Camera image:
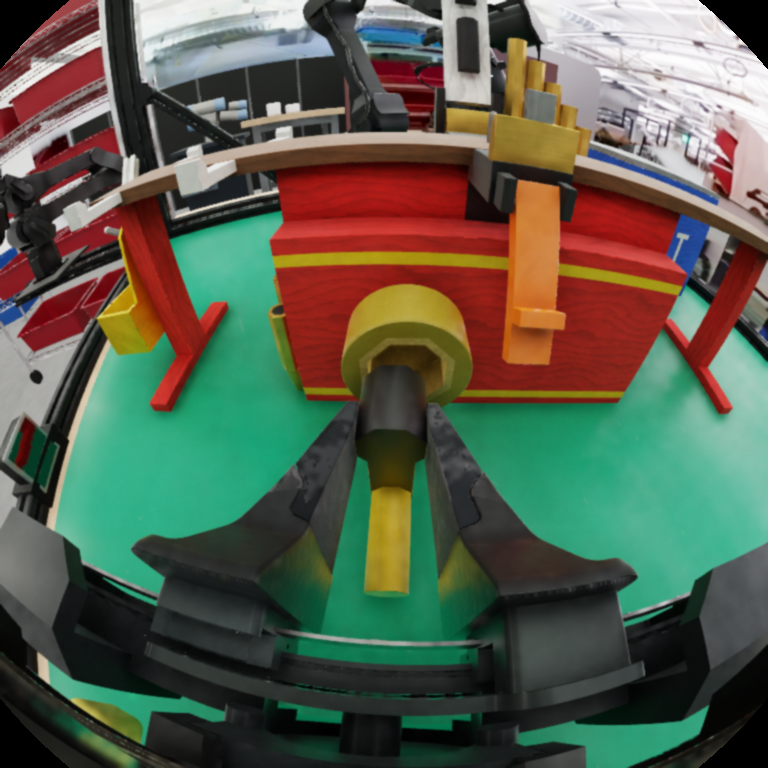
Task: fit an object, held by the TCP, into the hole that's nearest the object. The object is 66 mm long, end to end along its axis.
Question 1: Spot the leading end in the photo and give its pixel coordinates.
(394,386)

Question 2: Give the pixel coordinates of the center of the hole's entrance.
(406,374)

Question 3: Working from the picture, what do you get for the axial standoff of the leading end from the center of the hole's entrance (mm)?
3 mm

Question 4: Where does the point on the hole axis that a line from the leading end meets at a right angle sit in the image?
(406,379)

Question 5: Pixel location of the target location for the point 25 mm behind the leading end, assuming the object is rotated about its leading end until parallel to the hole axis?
(392,445)

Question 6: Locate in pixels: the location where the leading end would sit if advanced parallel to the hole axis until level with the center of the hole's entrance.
(394,381)

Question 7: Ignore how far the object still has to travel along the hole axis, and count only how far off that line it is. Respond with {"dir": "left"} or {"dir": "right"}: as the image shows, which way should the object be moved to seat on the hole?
{"dir": "right"}

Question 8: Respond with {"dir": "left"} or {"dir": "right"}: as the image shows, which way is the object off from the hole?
{"dir": "left"}

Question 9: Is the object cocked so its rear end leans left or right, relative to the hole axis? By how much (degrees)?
Left, 1 degree

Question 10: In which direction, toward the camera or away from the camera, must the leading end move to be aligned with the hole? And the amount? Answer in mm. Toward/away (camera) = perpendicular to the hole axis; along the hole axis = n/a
Toward, 4 mm

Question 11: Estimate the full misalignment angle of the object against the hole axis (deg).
1 degree
